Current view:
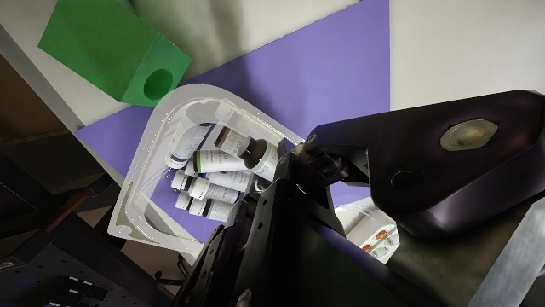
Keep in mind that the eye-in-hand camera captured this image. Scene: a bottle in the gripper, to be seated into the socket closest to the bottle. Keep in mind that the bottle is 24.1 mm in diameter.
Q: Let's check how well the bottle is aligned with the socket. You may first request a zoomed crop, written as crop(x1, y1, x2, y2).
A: crop(40, 0, 340, 300)
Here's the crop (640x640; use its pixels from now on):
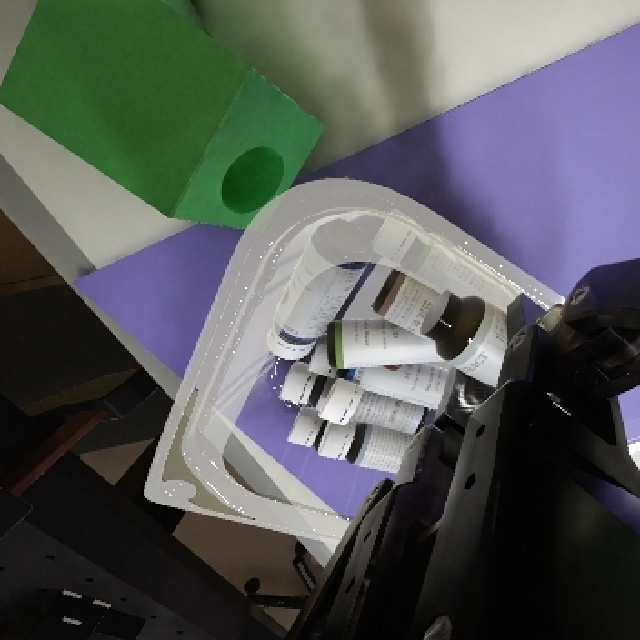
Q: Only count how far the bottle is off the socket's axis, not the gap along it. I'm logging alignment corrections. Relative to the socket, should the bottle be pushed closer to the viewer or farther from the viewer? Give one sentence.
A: It should be pushed farther from the viewer.
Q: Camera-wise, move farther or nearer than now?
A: Farther
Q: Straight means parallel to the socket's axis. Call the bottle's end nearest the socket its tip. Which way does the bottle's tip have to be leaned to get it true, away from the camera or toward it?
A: Away
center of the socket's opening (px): (254, 181)
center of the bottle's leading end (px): (434, 311)
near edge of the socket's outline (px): (231, 164)
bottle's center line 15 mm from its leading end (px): (473, 335)
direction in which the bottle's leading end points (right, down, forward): [-0.76, -0.49, -0.42]
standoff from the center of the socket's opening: 0.0738 m
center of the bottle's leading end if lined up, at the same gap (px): (439, 311)
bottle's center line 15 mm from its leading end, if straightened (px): (474, 339)
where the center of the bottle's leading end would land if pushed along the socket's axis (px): (226, 165)
